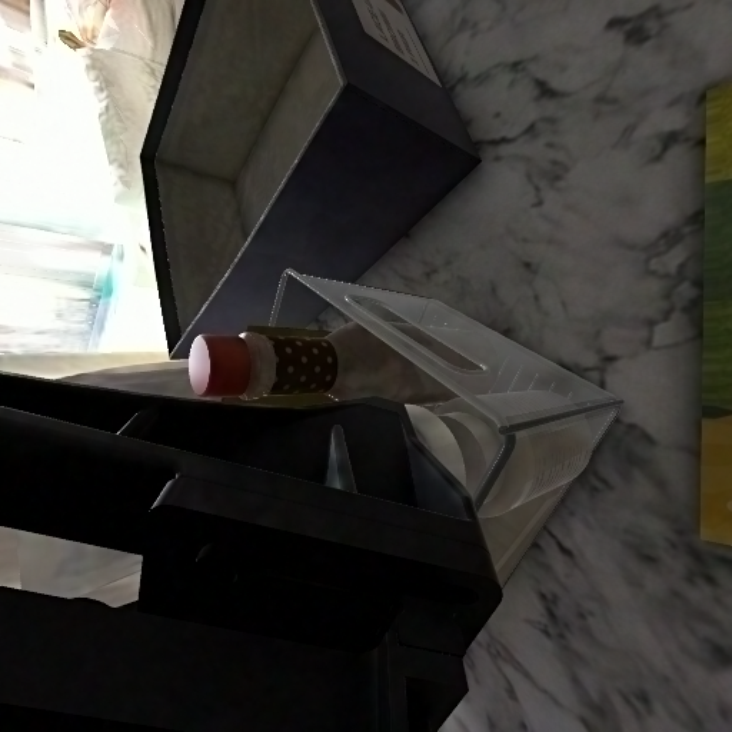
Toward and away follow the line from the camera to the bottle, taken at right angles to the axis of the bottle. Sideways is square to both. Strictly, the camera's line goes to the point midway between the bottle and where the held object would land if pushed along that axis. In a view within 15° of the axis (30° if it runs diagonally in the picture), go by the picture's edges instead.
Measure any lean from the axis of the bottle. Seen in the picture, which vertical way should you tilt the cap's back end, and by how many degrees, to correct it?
Up, 4°
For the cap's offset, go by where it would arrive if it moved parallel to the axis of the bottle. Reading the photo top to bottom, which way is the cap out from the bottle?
Toward the top
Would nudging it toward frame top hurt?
Yes
